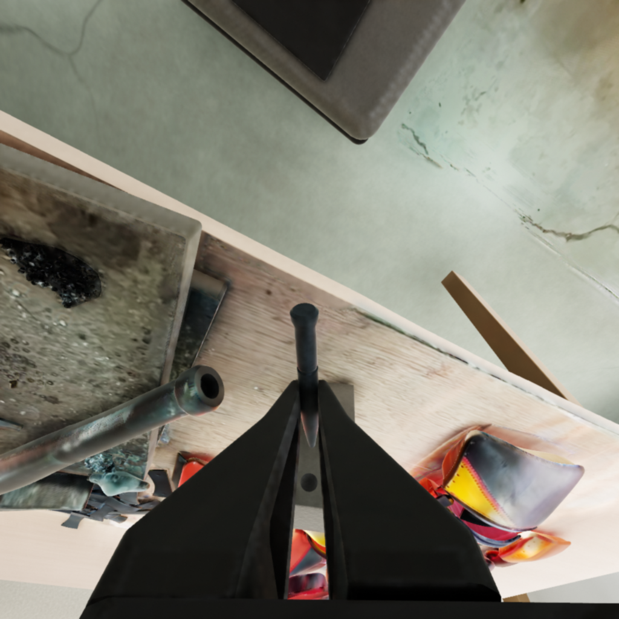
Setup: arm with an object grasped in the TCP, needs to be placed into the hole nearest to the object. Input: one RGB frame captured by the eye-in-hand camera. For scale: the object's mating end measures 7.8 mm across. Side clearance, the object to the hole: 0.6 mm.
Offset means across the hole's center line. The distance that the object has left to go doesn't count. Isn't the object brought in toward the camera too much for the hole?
No

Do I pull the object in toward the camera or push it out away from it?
Pull it in toward the camera, 4.0 mm.

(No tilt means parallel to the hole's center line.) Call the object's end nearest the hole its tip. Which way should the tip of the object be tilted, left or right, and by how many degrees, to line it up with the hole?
Left, 4 degrees

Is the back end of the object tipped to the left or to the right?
left
